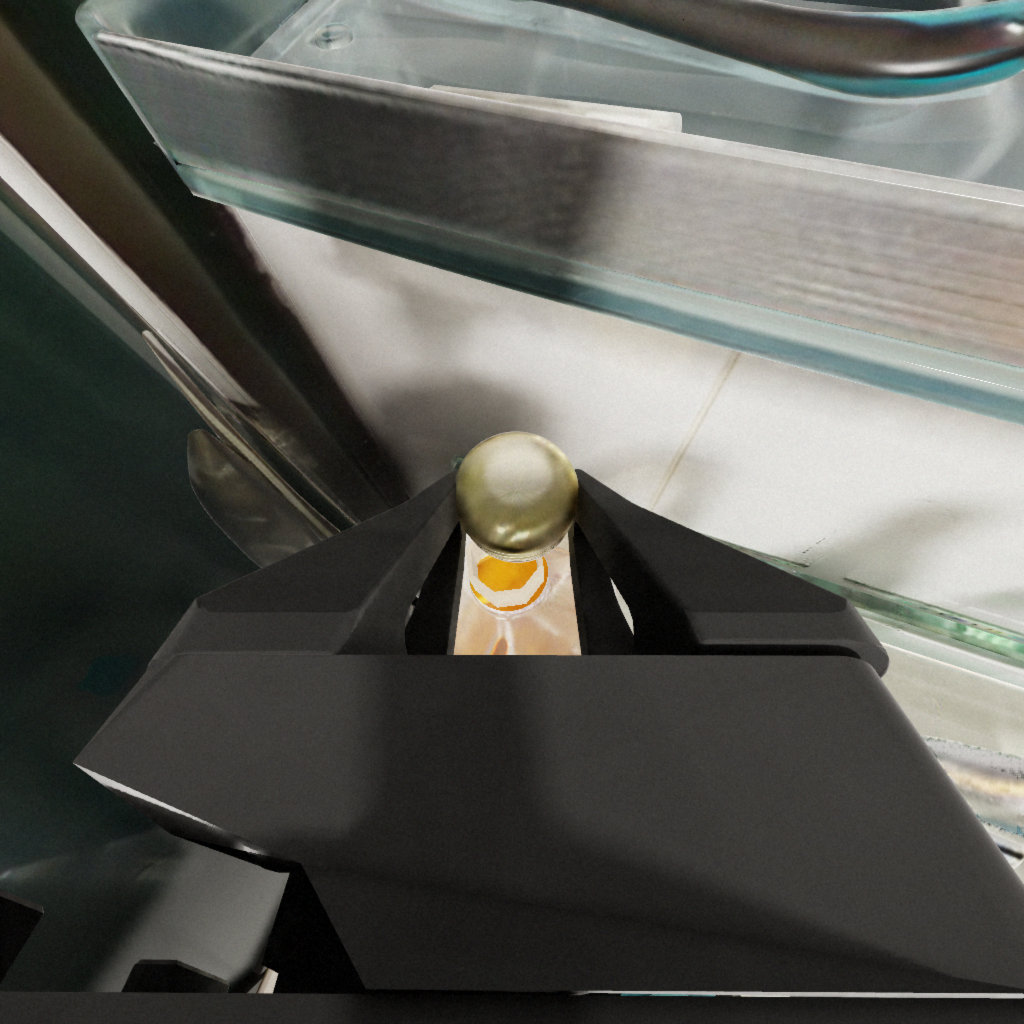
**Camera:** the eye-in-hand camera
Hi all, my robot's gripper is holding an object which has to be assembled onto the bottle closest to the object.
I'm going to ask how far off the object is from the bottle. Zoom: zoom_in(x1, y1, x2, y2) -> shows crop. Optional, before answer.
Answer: zoom_in(410, 420, 650, 660)
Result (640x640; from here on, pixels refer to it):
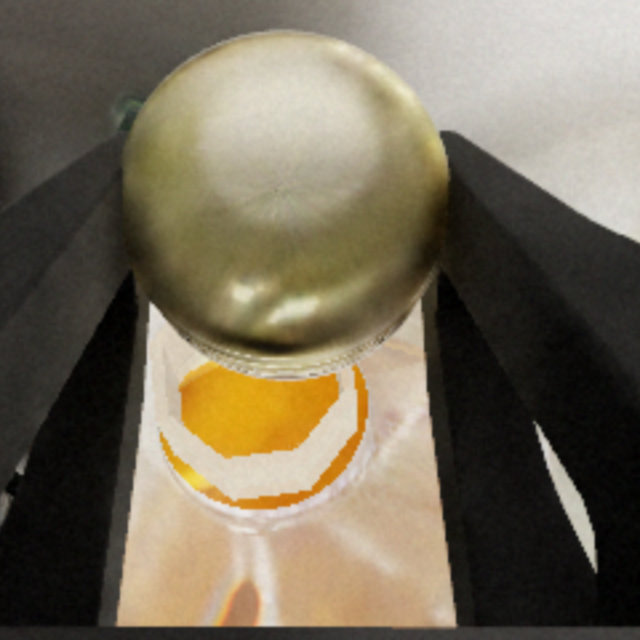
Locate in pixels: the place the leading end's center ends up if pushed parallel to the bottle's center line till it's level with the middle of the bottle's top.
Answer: (294,303)
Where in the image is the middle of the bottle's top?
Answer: (252,366)
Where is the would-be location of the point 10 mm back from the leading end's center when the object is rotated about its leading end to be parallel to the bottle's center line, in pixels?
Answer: (280,186)
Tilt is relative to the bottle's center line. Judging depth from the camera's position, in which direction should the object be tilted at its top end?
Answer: Away from the camera's position
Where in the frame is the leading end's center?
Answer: (286,231)
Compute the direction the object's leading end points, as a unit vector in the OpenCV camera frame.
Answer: [0.00, 0.16, 0.99]
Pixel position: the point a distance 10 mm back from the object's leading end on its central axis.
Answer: (287,212)
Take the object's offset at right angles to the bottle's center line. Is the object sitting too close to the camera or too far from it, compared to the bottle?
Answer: Too far
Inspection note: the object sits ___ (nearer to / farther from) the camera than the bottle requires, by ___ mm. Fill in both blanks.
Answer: Farther from, 6.4 mm
